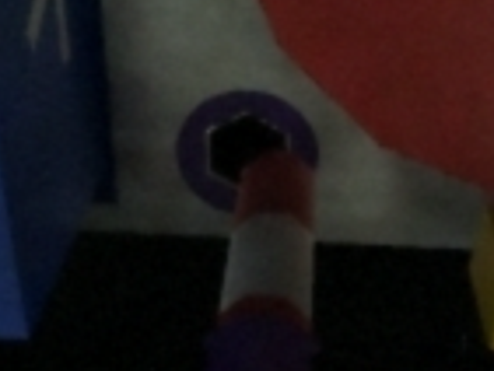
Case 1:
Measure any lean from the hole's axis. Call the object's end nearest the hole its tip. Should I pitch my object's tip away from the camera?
Yes.

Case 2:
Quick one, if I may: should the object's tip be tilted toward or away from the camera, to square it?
Away

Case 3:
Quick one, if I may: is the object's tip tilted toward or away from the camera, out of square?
Toward

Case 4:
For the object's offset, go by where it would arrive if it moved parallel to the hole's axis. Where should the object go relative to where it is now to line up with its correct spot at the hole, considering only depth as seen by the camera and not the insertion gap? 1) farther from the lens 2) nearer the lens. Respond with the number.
1

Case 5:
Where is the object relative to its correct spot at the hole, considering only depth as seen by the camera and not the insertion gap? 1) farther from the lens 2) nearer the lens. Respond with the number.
2

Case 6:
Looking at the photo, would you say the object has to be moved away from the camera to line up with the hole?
Yes

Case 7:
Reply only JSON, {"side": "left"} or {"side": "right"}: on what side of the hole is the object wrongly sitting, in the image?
{"side": "right"}

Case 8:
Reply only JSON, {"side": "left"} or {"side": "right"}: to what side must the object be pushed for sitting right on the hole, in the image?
{"side": "left"}
